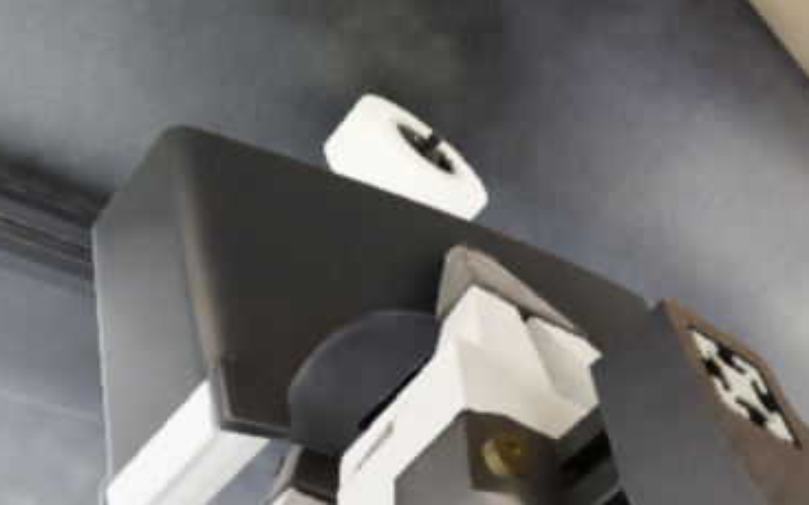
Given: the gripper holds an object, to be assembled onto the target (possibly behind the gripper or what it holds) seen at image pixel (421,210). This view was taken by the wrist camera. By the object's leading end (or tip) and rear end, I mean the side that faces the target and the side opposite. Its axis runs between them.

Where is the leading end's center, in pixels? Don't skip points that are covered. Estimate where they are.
[417, 289]

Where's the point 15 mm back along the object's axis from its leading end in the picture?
[435, 334]

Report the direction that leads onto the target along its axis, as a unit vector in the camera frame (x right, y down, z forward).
[-0.21, -0.53, 0.82]

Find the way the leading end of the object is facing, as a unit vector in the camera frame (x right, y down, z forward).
[-0.33, -0.69, 0.65]

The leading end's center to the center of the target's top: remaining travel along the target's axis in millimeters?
35.1 mm

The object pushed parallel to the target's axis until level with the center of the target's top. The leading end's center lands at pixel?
[398, 219]

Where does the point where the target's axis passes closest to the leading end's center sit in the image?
[444, 279]

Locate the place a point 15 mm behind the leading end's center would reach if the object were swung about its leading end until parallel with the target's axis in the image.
[427, 326]

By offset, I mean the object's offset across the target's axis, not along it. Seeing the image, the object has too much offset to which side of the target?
The left

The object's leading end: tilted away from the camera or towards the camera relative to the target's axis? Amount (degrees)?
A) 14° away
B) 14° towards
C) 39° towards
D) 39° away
B

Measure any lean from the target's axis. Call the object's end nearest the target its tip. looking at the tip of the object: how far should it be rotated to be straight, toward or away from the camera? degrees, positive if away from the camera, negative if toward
+14°

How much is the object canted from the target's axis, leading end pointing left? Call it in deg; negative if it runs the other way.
+5

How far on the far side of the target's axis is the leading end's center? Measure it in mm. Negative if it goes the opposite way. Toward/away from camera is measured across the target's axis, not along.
+0.7
